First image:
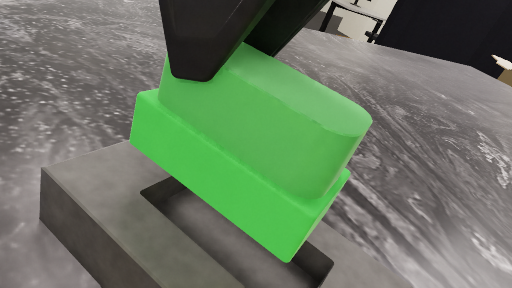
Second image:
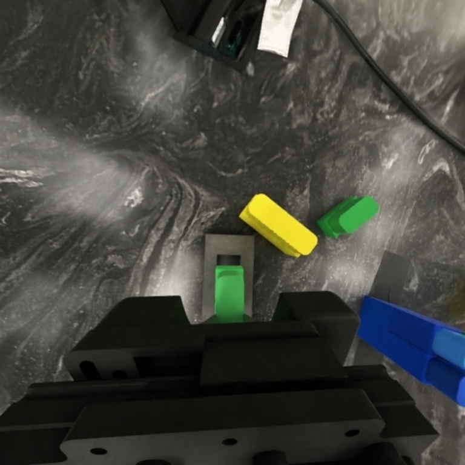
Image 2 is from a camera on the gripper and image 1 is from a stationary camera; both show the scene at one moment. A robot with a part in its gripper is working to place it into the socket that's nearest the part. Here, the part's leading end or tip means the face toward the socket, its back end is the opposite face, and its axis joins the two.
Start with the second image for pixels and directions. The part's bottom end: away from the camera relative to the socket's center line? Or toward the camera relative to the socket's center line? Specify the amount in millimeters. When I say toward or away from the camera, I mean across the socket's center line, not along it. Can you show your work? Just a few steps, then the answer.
The second image: leading end at (228, 291), socket at (227, 278)
The first image: leading end at (229, 177), socket at (238, 228)
Let g be the gap along the axis, d the offset away from the second image's camera, and s the offset to the right in the second image
s ≈ 0.3 mm
In the second image it looks 14.4 mm out along the axis: 0.29 g + 0.96 d = 14.4
In the first image it looks 13.3 mm out along the axis: 0.72 g + 0.15 d - 0.67 s = 13.3
Solving: g = 16.7 mm, d = 10.0 mm
Answer: 10.0 mm away
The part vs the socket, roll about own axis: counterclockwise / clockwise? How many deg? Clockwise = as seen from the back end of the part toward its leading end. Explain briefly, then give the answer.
Across its leading end, its midline runs from (216, 291) to (241, 291)
Matched to the socket, that would run from (216, 290) to (241, 291)
So it's rolled about 2° counterclockwise
Answer: 2° counterclockwise
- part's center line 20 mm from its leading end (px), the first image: (249, 128)
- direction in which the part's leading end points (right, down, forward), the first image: [-0.34, 0.80, 0.49]
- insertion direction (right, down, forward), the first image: [-0.34, 0.80, 0.50]
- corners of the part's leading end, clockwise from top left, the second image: (216, 265), (241, 265), (241, 316), (216, 317)
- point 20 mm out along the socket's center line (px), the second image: (228, 283)
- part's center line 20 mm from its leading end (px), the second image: (229, 298)
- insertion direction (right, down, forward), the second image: [-0.05, 0.03, 1.00]
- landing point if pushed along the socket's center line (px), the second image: (228, 286)
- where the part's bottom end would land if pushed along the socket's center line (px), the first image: (215, 212)
